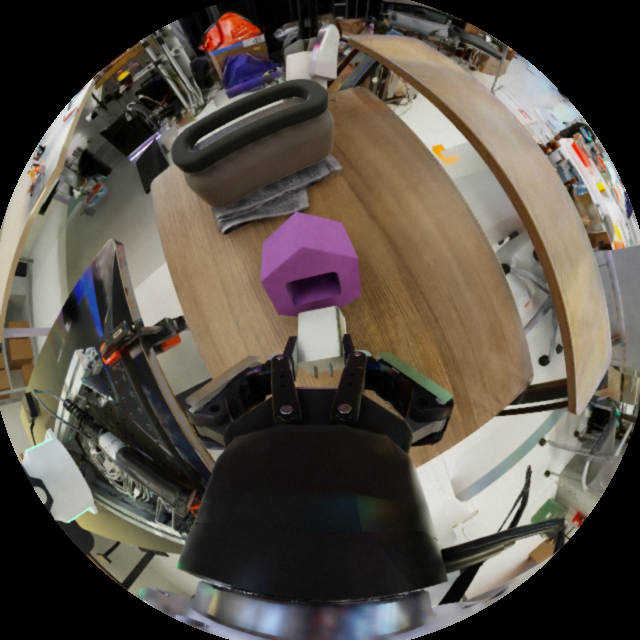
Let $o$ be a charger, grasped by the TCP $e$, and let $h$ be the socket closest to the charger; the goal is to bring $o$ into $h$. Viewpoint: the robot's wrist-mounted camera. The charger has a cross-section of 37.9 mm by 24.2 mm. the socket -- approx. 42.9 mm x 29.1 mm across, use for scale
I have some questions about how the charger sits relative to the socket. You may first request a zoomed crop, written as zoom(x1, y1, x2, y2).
zoom(210, 260, 380, 430)
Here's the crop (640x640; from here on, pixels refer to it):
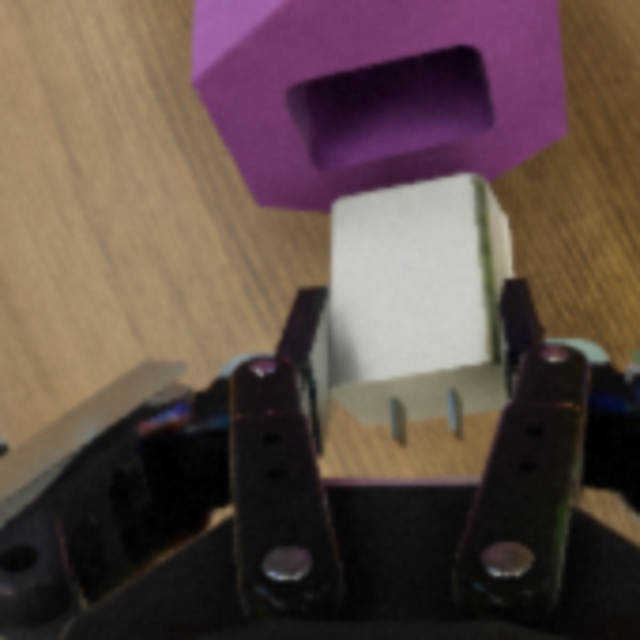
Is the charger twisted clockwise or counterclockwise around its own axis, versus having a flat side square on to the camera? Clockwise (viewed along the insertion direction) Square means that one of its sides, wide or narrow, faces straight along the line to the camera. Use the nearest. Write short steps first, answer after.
Across its leading end, its midline runs from (346, 229) to (498, 195)
Square to the camera, that would run from (340, 214) to (500, 210)
So it's rolled about 18° counterclockwise
=> counterclockwise
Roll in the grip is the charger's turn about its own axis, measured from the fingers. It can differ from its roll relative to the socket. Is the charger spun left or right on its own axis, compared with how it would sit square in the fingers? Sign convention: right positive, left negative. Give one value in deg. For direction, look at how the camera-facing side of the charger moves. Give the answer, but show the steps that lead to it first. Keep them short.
Across its leading end, its midline runs from (346, 229) to (498, 195)
Square in the fingers, that would run from (341, 215) to (500, 209)
So it's rolled about 17° left
=> -17
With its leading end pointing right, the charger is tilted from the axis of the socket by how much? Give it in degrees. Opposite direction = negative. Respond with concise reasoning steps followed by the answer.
Leading end at (420, 212)
50 mm back along its center line: (425, 406)
If it were straight, that would be at (458, 403)
The difference has a component of 32.9 px left
At about 4.87 px/mm, that's 32.9 / 4.87 = 6.8 mm
Its tail end leans asin(6.8 / 50) = 8° that way, so its leading end points right
=> 8
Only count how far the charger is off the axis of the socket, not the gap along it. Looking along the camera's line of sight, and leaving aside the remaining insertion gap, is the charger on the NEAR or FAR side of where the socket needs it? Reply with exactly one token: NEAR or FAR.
FAR
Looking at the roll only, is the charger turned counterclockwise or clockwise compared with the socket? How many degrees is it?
counterclockwise, 9 degrees
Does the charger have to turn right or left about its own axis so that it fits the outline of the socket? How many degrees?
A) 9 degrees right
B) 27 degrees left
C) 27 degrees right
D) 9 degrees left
A
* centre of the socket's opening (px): (393, 109)
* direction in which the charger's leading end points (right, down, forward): [-0.01, -0.80, 0.59]
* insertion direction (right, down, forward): [-0.15, -0.79, 0.59]
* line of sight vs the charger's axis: 53 degrees
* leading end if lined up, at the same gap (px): (397, 133)
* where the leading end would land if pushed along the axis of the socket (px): (416, 189)
